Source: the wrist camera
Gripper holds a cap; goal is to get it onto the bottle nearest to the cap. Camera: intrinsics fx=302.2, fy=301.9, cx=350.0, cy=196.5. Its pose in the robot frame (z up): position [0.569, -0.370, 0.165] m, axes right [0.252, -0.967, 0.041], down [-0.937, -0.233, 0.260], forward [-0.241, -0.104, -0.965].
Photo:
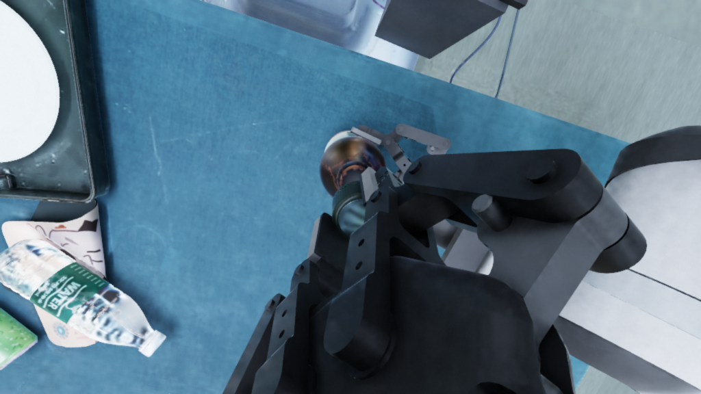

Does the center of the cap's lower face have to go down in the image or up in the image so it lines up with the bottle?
Down

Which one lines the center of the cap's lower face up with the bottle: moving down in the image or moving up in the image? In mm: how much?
Down, 6.2 mm

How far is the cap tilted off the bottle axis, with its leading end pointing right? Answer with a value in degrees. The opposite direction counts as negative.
-2.8

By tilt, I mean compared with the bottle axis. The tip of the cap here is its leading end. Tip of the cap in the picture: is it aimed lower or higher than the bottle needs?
higher

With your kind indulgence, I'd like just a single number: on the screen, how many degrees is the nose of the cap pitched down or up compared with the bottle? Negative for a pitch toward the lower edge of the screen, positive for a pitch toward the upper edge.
+13.8°

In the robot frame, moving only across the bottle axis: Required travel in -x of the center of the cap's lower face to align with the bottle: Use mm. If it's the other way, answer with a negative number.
5.0
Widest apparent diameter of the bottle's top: 31 px
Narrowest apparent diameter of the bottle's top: 30 px

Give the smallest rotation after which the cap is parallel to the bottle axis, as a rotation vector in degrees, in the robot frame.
[-6, 13, 0]
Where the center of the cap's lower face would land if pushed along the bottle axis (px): (351, 175)

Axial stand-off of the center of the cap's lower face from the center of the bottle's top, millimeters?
Hard to tell from nearly end-on: probably 69 to 94 mm. A look from the side would help.
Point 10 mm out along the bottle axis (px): (356, 186)
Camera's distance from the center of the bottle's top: 24.5 cm

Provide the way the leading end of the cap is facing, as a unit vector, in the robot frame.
[0.22, 0.11, -0.97]
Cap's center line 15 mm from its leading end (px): (361, 218)

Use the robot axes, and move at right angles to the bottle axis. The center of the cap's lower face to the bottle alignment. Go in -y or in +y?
-y
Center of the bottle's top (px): (356, 183)
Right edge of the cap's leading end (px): (383, 202)
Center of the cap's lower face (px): (357, 203)
